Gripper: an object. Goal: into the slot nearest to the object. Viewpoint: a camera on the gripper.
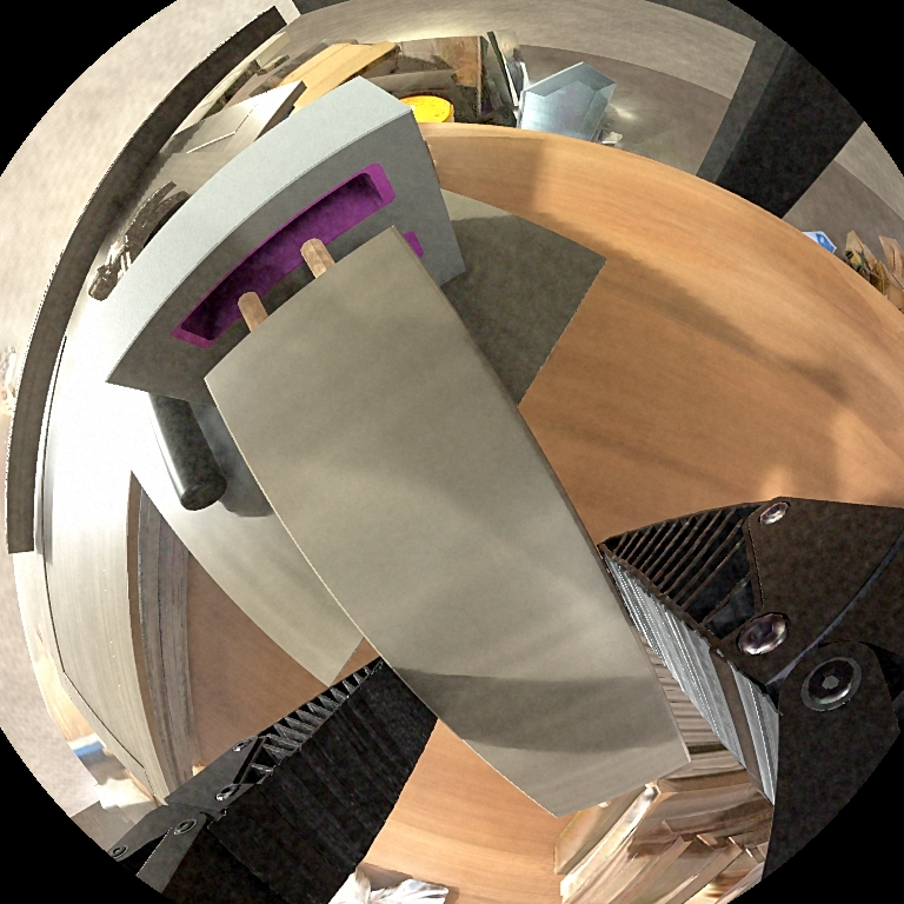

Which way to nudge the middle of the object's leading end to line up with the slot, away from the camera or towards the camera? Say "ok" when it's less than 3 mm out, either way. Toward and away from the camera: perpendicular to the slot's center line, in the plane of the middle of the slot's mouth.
ok
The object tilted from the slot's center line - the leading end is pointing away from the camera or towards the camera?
towards
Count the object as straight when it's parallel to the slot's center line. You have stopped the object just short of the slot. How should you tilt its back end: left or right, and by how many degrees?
Left, 3°
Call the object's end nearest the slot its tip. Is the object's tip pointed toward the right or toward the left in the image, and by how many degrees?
Toward the left, 3°
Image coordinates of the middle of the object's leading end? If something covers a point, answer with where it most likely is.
(276, 271)
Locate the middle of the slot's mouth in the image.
(275, 259)
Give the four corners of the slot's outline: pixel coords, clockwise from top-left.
(178, 327), (366, 169), (385, 203), (212, 341)
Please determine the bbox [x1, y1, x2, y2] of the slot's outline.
[178, 169, 385, 341]
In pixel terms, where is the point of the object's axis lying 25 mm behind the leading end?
(318, 345)
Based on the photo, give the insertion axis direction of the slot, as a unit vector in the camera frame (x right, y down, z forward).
[-0.51, -0.85, 0.14]
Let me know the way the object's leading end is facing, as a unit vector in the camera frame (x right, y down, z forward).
[-0.53, -0.85, -0.08]
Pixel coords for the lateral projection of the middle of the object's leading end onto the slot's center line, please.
(279, 268)
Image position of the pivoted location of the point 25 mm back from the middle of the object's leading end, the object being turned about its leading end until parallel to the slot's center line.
(307, 339)
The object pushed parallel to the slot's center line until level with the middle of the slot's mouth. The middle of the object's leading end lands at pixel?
(272, 261)
